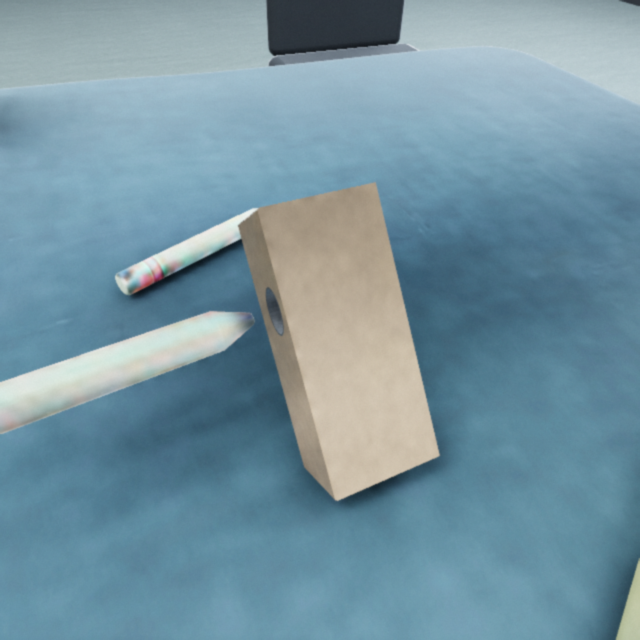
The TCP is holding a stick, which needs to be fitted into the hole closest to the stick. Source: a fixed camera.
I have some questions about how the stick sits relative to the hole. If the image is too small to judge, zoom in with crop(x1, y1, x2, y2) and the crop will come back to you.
crop(80, 230, 330, 480)
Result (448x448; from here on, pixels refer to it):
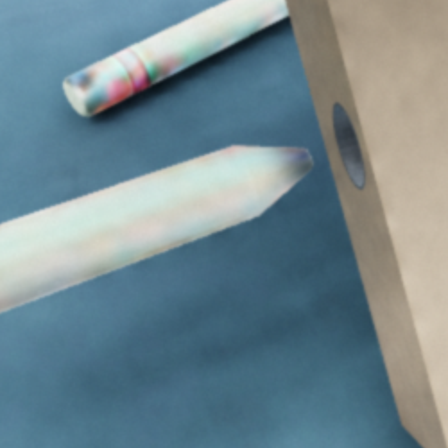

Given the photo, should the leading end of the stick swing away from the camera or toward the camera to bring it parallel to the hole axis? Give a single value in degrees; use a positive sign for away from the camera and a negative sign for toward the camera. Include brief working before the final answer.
If it were straight, the stick would be seen about 79° from end-on
It's seen about 75° from end-on
Its back end leans 79 - 75 = 4° toward the camera, so its leading end points away from the camera
=> -4

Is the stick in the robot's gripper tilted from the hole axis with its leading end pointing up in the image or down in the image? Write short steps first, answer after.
Leading end at [309, 158]
30 mm back along its center line: [129, 222]
If it were straight, that would be at [125, 211]
The difference has a component of 11.3 px down in the image
At about 6.51 px/mm, that's 11.3 / 6.51 = 1.7 mm
Its back end leans asin(1.7 / 30) = 3° that way, so its leading end points up in the image
=> Up

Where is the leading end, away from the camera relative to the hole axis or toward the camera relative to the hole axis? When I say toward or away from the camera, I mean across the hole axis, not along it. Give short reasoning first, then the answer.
Leading end at [309, 158], hole at [348, 146]
Gap along the axis ≈ 6.4 mm
Pushed straight in, it lands at [345, 147]
Its miss has a component of 3.4 px away from the camera
Scale that way ≈ 1.38 px/mm
Offset = 3.4 / 1.38 = 2.5 mm
=> Away

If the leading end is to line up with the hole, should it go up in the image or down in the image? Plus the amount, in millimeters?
0.1 mm up
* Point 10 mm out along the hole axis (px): [290, 163]
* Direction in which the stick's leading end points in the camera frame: [0.86, -0.33, 0.38]
